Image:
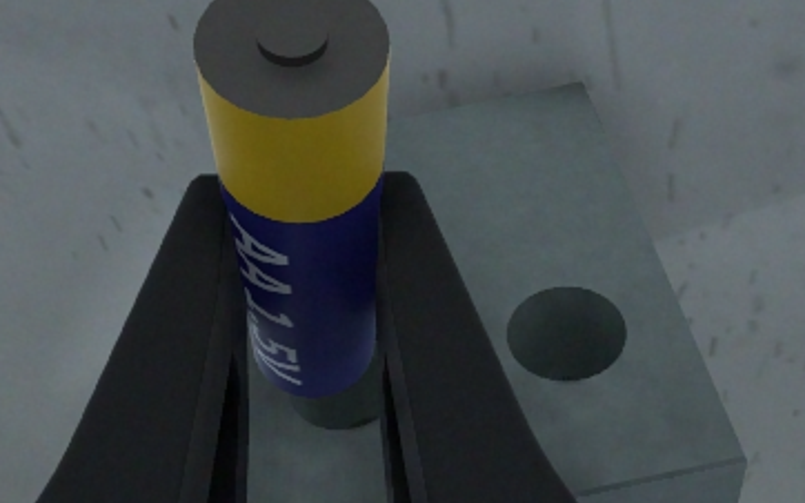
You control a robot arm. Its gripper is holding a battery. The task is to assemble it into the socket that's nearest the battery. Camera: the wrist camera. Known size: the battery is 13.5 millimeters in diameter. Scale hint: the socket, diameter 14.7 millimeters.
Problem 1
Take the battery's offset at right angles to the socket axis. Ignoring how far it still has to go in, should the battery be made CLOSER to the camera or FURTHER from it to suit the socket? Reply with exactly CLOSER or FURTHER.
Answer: FURTHER
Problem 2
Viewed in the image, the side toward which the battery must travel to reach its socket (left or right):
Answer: Right
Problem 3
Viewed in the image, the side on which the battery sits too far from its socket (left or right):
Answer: Left
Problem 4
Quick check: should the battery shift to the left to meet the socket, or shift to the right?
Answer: It should shift to the right.
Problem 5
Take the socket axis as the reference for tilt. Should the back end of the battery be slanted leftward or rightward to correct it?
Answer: It should be slanted leftward.
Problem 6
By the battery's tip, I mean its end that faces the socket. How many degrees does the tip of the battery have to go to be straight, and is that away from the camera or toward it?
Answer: 15°, toward the camera
